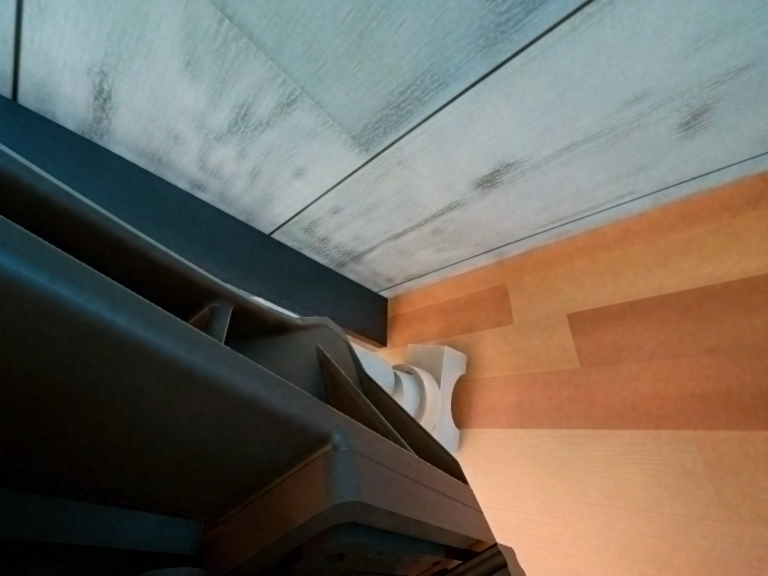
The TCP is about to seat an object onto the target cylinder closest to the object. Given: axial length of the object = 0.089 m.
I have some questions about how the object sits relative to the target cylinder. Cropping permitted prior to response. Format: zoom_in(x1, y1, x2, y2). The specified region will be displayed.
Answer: zoom_in(310, 330, 430, 450)
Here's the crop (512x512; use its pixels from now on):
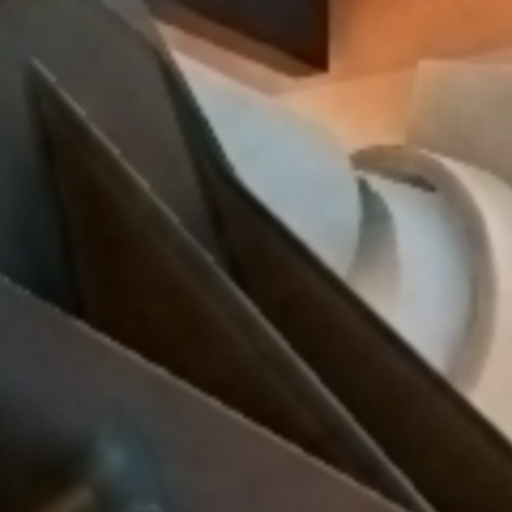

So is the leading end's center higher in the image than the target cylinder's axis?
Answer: Yes

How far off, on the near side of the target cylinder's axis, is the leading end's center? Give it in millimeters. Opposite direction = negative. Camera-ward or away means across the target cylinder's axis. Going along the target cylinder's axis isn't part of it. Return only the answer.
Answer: -5.9

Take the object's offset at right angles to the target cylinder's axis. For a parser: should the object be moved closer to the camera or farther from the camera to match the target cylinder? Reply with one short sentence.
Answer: It should be moved closer to the camera.

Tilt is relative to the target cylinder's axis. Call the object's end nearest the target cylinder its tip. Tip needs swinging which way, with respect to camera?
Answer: Toward the camera.
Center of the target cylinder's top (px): (311, 278)
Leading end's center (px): (260, 218)
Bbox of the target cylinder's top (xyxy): [230, 163, 401, 401]
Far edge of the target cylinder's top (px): (233, 261)
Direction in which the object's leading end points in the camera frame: [0.43, 0.40, 0.81]
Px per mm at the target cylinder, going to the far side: 5.9
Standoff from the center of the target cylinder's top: 5.3 mm
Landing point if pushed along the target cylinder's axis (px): (287, 224)
